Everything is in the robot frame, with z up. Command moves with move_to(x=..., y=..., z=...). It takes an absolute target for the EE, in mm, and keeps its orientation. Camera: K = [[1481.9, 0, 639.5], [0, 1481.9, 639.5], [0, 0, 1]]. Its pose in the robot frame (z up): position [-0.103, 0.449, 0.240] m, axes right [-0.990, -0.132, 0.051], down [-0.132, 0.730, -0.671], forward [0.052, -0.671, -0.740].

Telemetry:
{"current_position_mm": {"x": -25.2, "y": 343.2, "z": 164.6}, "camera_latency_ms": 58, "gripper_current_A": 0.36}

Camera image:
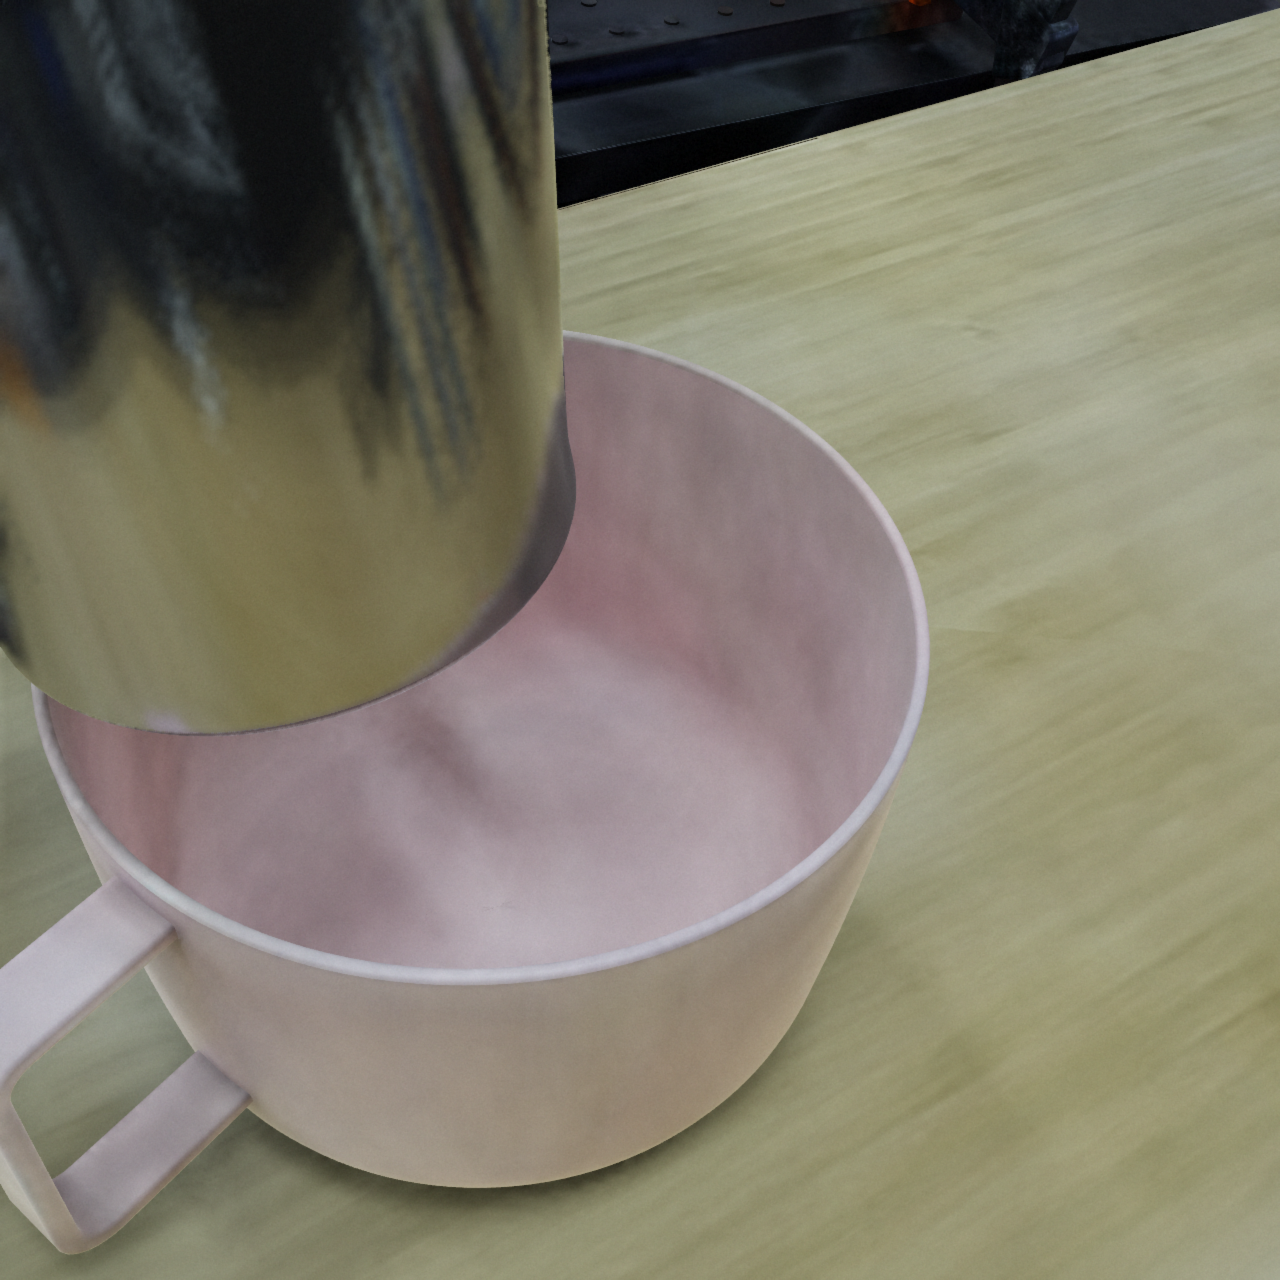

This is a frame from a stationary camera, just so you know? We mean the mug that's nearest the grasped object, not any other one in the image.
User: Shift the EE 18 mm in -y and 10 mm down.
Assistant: move_to(x=-25.2, y=325.2, z=154.6)
